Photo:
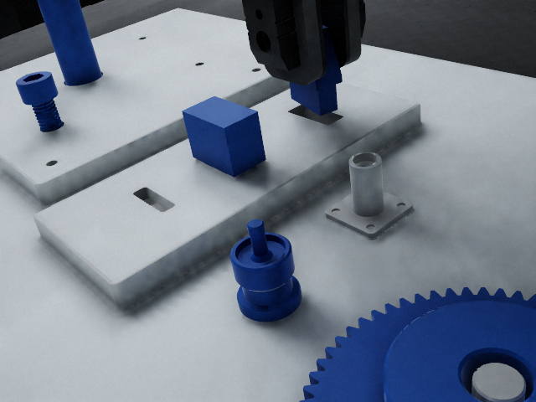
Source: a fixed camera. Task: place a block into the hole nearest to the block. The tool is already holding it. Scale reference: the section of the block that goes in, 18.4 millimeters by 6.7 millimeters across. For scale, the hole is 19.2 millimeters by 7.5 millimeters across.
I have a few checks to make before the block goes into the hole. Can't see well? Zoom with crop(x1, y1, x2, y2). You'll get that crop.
crop(270, 50, 380, 160)
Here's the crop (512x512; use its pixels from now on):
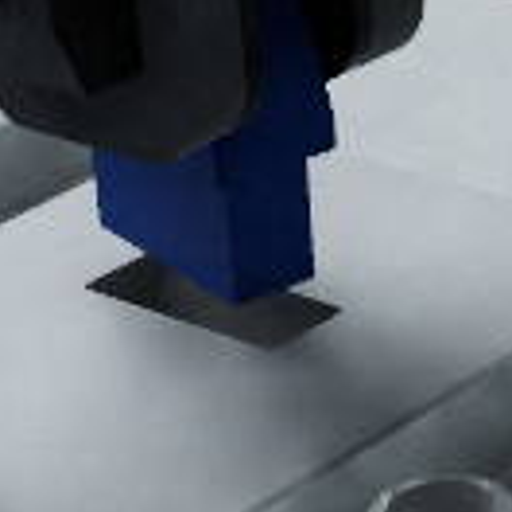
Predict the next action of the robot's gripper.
Turn the block 14° anticlockwise, as seen from its back end. Then slide it straight in.
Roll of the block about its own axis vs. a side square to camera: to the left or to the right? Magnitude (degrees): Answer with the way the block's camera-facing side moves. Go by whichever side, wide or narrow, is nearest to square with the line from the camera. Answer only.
right, 30°
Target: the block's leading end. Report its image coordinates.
[204, 250]
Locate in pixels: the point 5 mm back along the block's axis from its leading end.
[198, 185]
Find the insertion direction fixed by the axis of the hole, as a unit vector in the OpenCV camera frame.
[0.15, 0.83, 0.53]
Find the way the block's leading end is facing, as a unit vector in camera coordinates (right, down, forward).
[0.12, 0.83, 0.54]
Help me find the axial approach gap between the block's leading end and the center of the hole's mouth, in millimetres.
3.7 mm
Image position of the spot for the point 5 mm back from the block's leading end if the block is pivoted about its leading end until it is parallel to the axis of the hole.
[196, 185]
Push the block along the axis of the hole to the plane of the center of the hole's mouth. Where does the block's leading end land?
[209, 297]
